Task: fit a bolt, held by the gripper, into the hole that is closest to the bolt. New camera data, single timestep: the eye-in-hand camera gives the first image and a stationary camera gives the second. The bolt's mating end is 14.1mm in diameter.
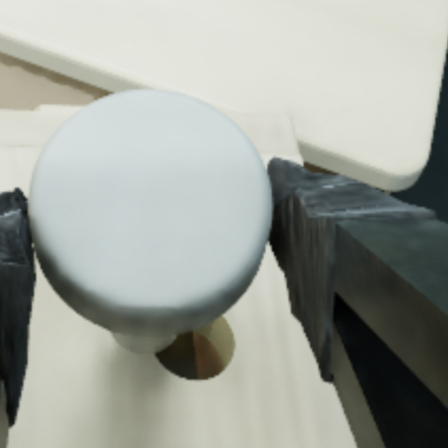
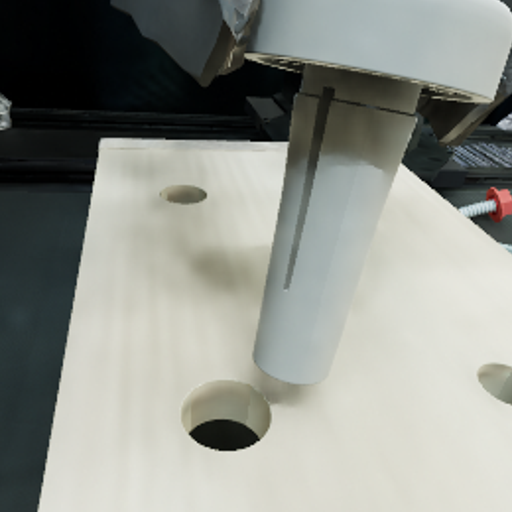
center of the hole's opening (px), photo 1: (192, 338)
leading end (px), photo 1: (144, 316)
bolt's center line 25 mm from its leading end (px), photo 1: (146, 269)
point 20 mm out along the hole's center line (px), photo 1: (212, 286)
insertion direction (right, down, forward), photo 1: [-0.11, 0.69, 0.72]
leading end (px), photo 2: (290, 363)
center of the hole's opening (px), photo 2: (226, 412)
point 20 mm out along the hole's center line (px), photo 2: (233, 326)
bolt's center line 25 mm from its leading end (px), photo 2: (325, 225)
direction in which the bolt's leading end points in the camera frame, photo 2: [-0.18, 0.91, 0.38]
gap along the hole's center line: 10.2 mm
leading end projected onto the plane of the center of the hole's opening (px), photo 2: (283, 403)
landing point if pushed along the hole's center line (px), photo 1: (136, 342)
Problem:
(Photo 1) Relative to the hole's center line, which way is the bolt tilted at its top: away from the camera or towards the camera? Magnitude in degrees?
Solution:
13° towards
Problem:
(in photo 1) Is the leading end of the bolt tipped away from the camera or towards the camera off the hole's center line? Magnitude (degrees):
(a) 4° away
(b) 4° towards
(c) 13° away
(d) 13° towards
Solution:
c
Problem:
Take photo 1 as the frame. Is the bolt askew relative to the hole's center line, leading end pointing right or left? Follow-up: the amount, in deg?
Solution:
3° right
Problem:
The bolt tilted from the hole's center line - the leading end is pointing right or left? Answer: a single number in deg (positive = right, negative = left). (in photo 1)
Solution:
3
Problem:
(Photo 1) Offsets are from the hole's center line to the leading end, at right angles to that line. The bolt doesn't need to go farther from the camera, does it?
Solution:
Yes, it does.
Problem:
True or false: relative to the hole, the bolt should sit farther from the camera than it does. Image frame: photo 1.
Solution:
True
